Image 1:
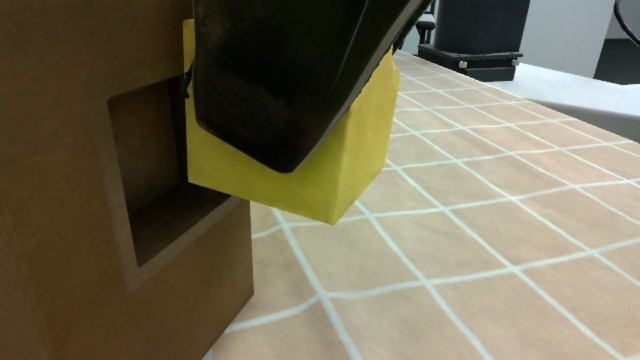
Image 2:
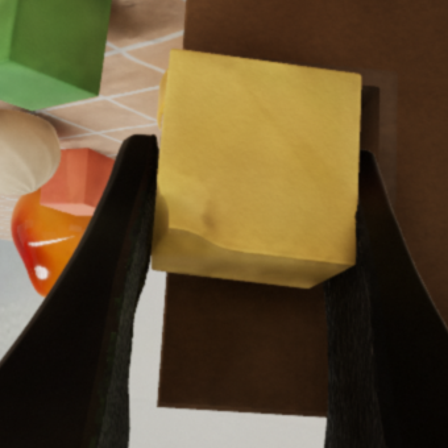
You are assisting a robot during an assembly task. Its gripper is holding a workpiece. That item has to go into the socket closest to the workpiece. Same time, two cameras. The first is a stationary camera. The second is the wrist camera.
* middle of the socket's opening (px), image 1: (183, 158)
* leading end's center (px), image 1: (231, 91)
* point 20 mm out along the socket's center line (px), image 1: (262, 175)
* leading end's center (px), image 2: (236, 201)
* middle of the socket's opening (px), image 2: (298, 156)
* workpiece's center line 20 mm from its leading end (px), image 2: (251, 175)
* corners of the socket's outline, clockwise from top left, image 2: (223, 72), (380, 84), (376, 243), (213, 231)
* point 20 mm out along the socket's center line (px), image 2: (317, 131)
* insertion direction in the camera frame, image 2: [-0.04, 0.17, 0.98]
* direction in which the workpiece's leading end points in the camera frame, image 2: [-0.08, 0.23, 0.97]
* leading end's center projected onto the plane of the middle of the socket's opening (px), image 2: (234, 205)
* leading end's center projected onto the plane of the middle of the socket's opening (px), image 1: (214, 88)
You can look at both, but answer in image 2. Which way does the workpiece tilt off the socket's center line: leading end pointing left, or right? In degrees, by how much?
2.3° left
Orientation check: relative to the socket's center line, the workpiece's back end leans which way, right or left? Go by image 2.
right
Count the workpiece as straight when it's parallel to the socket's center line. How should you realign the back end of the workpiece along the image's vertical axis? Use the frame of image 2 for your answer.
Tilt it down
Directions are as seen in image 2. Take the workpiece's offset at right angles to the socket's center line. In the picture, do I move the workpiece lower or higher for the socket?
Move it higher in the picture.
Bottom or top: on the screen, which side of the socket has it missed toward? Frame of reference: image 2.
bottom
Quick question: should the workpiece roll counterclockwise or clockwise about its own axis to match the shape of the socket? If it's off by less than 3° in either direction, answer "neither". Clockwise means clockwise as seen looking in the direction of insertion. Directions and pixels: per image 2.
neither
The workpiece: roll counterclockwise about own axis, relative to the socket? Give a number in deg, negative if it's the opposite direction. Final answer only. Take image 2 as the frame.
-1.5
